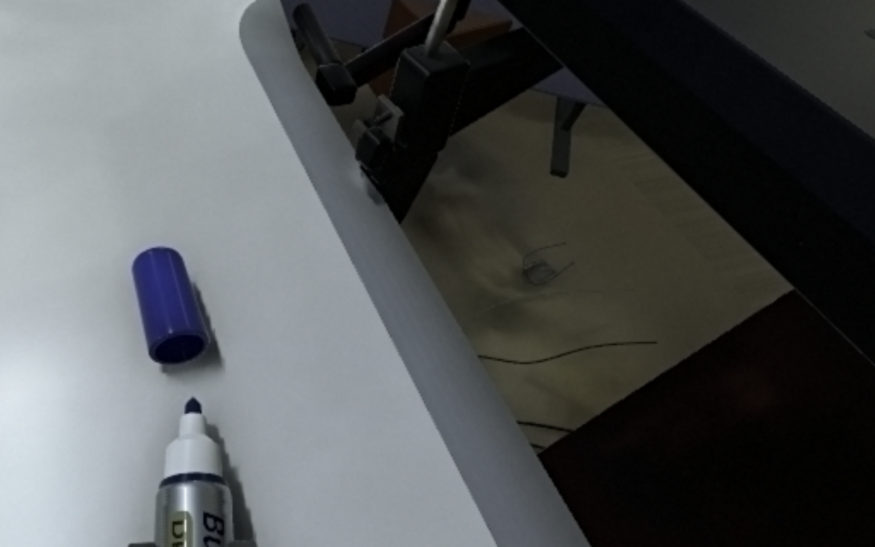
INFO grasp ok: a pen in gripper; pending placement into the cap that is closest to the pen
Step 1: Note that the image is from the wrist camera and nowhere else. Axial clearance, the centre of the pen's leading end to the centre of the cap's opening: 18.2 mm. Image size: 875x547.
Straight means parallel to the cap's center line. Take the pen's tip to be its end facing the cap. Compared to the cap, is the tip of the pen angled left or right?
Right.

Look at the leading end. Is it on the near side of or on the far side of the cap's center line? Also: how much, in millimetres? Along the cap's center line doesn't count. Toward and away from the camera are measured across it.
3.9 mm to the near side

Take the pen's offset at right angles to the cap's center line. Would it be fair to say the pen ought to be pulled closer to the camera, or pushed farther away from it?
pushed

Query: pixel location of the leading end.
(193,395)

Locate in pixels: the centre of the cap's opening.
(179,349)

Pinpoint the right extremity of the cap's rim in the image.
(204,342)

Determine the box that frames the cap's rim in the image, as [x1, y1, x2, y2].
[154, 334, 204, 362]

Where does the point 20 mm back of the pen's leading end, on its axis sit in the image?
(193,464)

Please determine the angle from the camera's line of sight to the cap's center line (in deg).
59

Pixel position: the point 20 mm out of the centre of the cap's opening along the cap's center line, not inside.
(195,406)

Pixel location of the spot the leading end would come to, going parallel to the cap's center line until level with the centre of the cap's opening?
(178,342)
